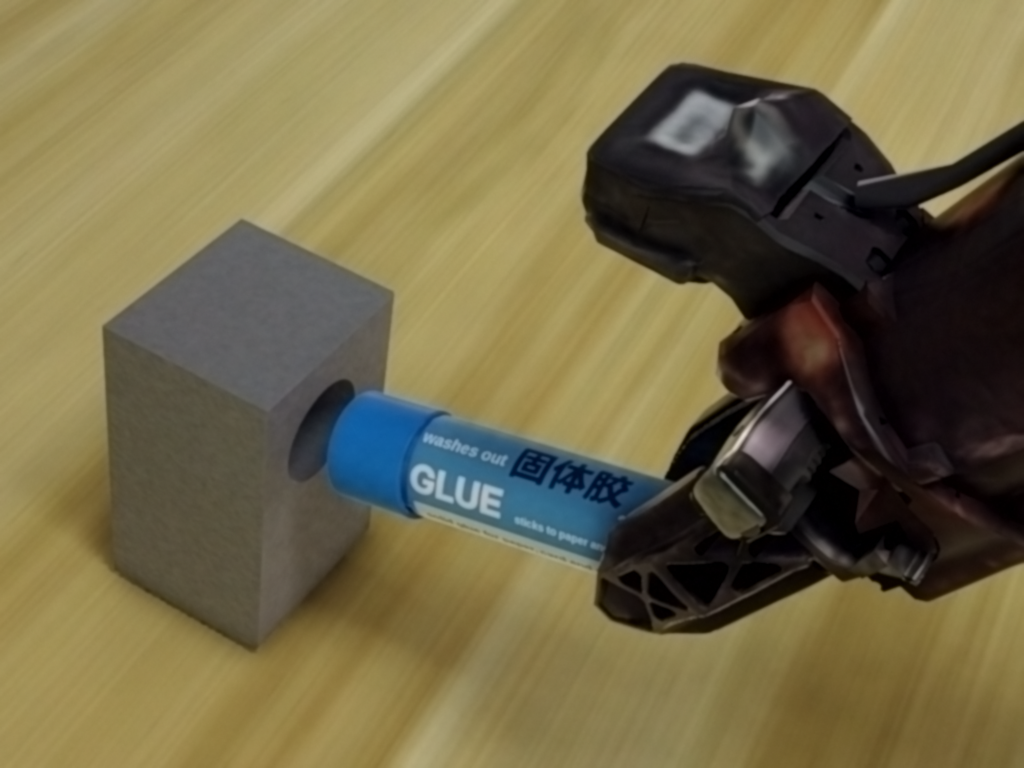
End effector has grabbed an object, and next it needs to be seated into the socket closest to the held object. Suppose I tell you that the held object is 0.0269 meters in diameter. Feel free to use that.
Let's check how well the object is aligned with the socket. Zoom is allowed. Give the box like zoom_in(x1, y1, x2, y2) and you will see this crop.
zoom_in(210, 240, 700, 730)
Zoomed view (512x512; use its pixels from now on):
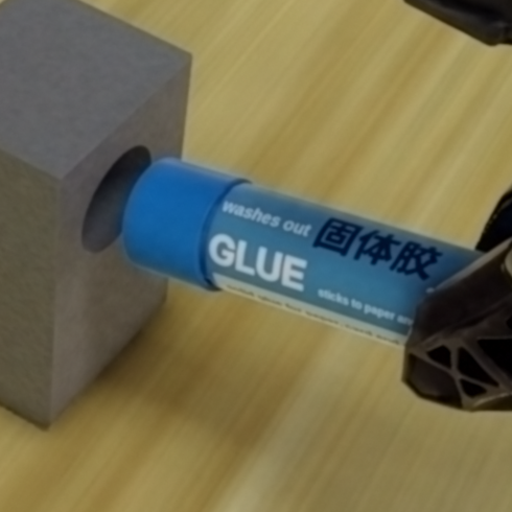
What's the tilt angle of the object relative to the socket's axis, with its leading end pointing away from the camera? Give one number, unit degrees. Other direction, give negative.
11.8
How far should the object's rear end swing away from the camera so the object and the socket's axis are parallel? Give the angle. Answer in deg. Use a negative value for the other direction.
11.8
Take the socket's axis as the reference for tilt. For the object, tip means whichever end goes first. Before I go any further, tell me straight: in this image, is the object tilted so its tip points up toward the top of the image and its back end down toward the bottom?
No
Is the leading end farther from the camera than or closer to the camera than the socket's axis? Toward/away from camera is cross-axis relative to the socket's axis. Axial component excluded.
closer
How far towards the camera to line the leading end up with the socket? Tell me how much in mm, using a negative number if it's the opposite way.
-5.5
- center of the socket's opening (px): (117, 199)
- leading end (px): (155, 212)
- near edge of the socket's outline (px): (95, 189)
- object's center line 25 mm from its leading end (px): (246, 241)
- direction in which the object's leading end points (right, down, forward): [-0.85, -0.24, 0.46]
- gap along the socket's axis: 12.1 mm
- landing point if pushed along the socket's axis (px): (112, 189)
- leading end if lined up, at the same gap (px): (160, 222)
